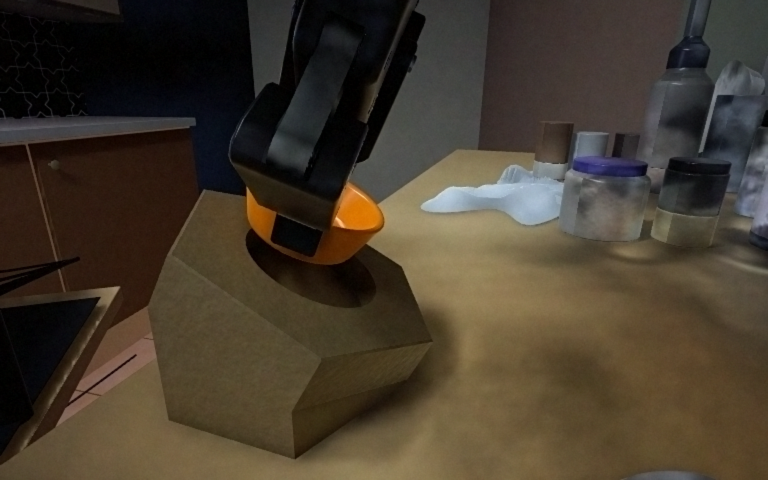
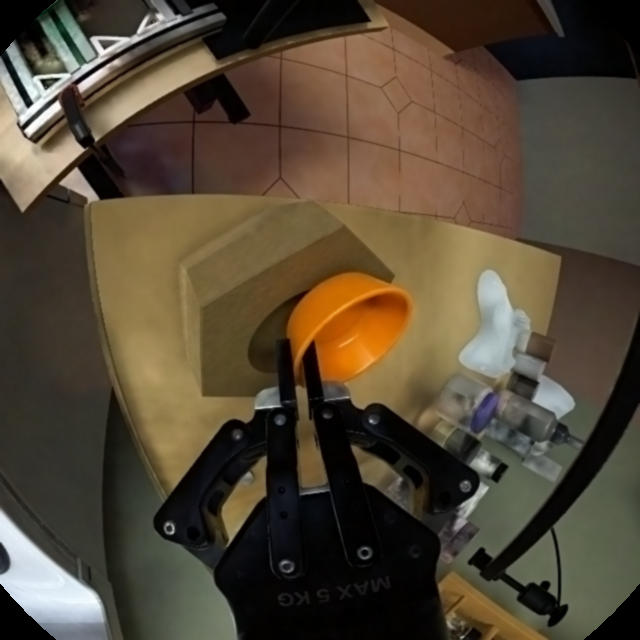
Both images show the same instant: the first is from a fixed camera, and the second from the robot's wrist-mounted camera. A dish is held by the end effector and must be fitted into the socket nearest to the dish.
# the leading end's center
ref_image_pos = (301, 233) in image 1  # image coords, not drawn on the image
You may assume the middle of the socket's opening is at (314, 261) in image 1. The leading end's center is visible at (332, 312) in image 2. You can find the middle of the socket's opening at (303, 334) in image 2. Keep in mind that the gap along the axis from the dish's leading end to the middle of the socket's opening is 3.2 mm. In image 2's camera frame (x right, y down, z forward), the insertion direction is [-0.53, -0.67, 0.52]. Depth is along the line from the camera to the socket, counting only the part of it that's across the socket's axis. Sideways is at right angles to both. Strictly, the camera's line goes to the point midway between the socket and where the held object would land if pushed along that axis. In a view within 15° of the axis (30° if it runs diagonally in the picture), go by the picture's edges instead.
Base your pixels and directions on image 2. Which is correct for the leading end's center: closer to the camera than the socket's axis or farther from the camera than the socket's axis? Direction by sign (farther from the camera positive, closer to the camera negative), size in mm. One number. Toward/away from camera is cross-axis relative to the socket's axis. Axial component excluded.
-4
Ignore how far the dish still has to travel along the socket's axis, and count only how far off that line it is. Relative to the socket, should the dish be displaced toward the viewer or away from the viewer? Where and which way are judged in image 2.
Away from the viewer
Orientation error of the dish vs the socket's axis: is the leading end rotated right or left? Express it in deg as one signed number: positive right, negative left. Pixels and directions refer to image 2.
2
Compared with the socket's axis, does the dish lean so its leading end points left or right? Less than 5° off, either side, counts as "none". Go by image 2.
none
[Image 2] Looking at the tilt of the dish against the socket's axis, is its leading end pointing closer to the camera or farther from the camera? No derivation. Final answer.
Farther
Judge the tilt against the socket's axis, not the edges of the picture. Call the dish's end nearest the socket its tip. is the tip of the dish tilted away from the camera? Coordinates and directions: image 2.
yes
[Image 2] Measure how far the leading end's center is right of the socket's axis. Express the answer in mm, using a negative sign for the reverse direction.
22
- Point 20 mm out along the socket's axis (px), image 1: (330, 230)
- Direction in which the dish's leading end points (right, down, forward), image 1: [-0.44, 0.81, 0.38]
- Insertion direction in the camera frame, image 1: [-0.47, 0.82, 0.33]
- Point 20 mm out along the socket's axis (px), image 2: (320, 358)
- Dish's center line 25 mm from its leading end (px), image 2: (355, 342)
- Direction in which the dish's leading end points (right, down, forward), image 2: [-0.49, -0.67, 0.56]
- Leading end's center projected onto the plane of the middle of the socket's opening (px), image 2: (329, 309)
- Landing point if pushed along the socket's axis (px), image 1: (298, 238)
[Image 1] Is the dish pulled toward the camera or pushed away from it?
pushed
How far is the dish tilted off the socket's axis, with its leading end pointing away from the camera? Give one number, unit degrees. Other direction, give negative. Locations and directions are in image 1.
3
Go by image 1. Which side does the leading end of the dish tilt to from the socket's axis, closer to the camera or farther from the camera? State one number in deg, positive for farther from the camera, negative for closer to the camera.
3
